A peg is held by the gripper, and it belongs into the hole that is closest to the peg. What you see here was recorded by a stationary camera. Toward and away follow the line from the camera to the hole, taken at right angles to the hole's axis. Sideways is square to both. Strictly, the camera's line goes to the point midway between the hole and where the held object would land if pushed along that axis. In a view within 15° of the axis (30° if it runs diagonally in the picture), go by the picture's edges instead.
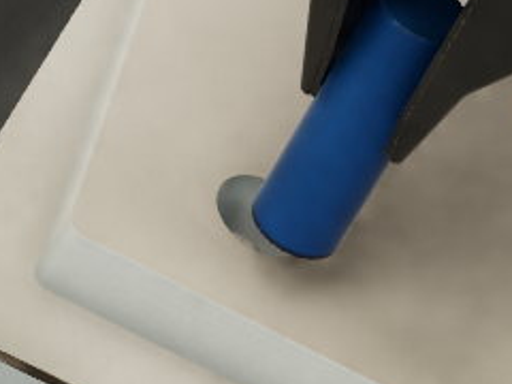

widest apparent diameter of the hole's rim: 104 px
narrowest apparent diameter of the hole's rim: 67 px
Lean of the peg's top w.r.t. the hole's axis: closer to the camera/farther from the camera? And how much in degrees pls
farther, 2 degrees
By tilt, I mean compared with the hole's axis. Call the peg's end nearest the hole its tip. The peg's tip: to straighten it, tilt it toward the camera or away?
Away, by 2°.
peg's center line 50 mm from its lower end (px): x=424, y=9
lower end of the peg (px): x=295, y=225
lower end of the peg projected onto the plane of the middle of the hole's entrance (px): x=269, y=261
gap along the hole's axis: 9 mm
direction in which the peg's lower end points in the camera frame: [-0.44, 0.67, 0.60]
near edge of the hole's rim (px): x=244, y=242
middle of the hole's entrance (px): x=264, y=215
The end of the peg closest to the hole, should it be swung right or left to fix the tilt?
It should be swung left.
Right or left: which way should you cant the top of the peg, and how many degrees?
Right, 3 degrees
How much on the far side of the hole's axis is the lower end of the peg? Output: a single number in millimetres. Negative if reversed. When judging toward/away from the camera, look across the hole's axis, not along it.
-9
